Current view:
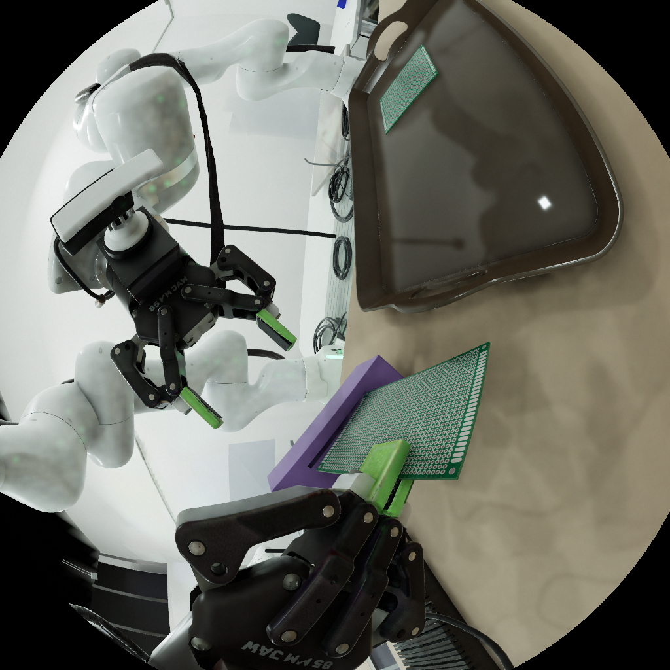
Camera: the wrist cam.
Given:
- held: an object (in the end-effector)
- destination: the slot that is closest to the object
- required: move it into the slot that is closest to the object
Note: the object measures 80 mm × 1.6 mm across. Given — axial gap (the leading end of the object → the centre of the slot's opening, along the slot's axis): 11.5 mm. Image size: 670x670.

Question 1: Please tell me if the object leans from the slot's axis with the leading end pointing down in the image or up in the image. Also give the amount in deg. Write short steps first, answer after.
Leading end at [343, 429]
50 mm back along its center line: [384, 422]
If it were straight, that would be at [371, 431]
The difference has a component of 10.6 px up in the image
At about 1.58 px/mm, that's 10.6 / 1.58 = 6.7 mm
Its rear end leans asin(6.7 / 50) = 8° that way, so its leading end points down in the image
Final answer: Down, 8°
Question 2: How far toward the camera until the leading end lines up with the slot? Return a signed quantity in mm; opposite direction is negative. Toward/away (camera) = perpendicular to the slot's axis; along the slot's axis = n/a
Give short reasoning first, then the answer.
Leading end at [343, 429], slot at [339, 429]
Gap along the axis ≈ 11.5 mm
Pushed straight in, it lands at [339, 429]
Its miss has a component of 0.1 px toward the camera
Scale that way ≈ 1.14 px/mm
Offset = 0.1 / 1.14 = 0.1 mm
Final answer: -0.1
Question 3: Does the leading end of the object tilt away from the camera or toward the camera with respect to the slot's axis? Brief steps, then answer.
If it were straight, the object would be seen about 20° from end-on
It's seen about 31° from end-on
Its rear end leans 31 - 20 = 11° away from the camera, so its leading end points toward the camera
Final answer: Toward
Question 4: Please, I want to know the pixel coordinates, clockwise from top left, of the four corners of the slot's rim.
[365, 390], [368, 393], [310, 469], [307, 466]
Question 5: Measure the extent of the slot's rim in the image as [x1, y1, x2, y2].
[307, 390, 368, 469]
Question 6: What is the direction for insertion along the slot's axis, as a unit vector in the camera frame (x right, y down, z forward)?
[-0.30, 0.30, 0.90]
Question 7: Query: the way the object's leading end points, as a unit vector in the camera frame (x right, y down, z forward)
[-0.48, 0.39, 0.79]
